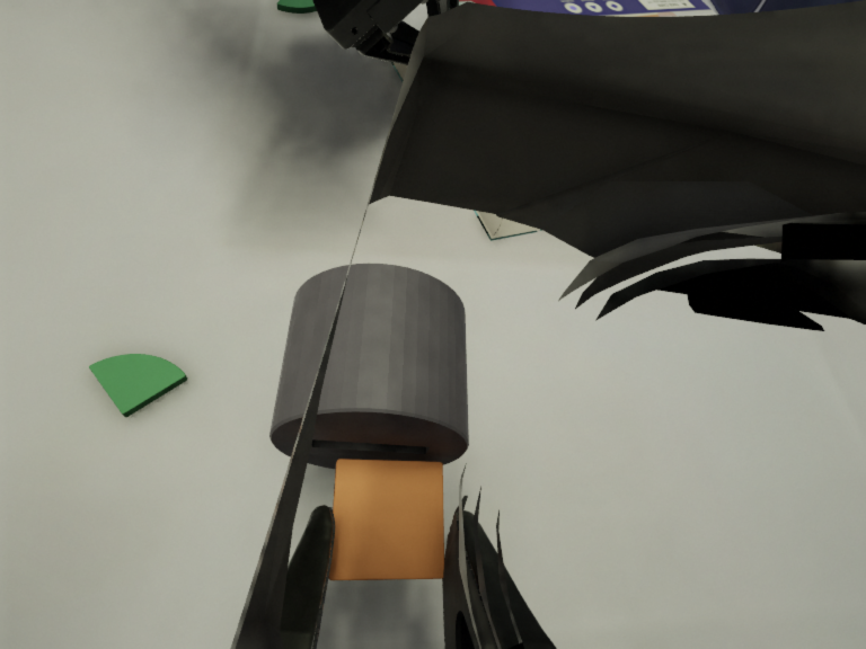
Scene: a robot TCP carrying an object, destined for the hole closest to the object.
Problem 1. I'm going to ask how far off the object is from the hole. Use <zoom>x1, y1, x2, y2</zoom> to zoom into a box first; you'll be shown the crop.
<zoom>250, 310, 550, 610</zoom>
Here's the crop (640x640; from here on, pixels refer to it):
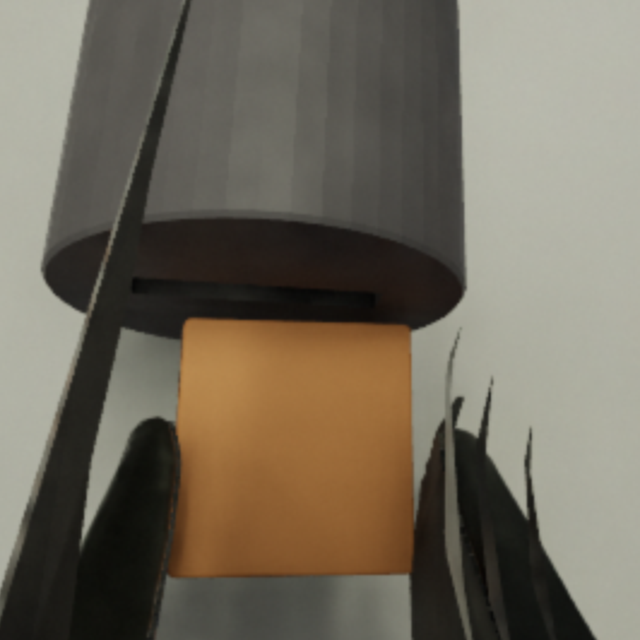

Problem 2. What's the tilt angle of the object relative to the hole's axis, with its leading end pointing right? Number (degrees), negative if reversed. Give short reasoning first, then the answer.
Leading end at x=297, y=324
20 mm back along its center line: x=292, y=516
If it were straight, that would be at x=287, y=514
The difference has a component of 5.6 px right
At about 9.51 px/mm, that's 5.6 / 9.51 = 0.6 mm
Its tail end leans asin(0.6 / 20) = 2° that way, so its leading end points left
Answer: -2

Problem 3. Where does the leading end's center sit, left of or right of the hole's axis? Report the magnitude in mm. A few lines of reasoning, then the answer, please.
Leading end at x=297, y=324, hole at x=256, y=293
Gap along the axis ≈ 1.8 mm
Pushed straight in, it lands at x=298, y=308
Its miss has a component of 42.5 px right
Scale that way ≈ 8.91 px/mm
Offset = 42.5 / 8.91 = 4.8 mm
Answer: right, 4.8 mm

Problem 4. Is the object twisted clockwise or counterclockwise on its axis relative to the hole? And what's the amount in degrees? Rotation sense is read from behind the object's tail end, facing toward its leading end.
clockwise, 3°

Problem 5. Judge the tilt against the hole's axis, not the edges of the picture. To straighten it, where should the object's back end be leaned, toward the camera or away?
It should be leaned toward the camera.

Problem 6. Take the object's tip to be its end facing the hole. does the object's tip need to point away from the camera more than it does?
yes

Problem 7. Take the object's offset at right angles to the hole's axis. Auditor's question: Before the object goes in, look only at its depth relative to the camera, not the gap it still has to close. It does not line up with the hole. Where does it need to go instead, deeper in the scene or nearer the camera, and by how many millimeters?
Nearer the camera, 5.1 mm

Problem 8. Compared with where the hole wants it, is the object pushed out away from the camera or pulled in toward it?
Pushed out
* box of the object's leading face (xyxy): [182, 317, 411, 330]
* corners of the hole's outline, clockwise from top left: x=130, y=277, x=382, y=292, x=374, y=308, x=131, y=293
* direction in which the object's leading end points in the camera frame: [-0.01, -0.91, 0.42]
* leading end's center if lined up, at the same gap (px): x=255, y=309
